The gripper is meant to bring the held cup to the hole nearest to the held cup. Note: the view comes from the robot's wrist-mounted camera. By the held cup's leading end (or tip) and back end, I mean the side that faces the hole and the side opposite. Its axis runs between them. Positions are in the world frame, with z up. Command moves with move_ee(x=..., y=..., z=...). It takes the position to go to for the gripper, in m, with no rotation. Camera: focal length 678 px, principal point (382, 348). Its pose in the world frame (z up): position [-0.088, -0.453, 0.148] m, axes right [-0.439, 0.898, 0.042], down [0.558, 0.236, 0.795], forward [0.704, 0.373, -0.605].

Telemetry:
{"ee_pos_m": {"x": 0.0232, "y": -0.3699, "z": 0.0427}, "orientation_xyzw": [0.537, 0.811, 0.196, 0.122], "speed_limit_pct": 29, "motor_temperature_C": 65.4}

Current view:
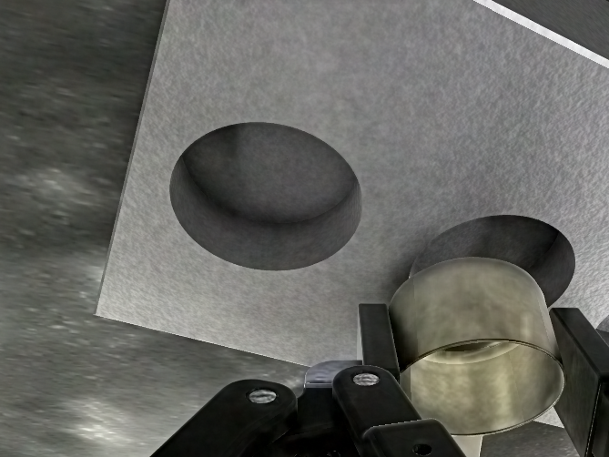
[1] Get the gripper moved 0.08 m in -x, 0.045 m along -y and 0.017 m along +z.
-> move_ee(x=-0.0568, y=-0.4149, z=0.0597)
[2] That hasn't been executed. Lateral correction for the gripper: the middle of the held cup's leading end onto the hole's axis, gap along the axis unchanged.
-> move_ee(x=0.0152, y=-0.3660, z=0.0427)
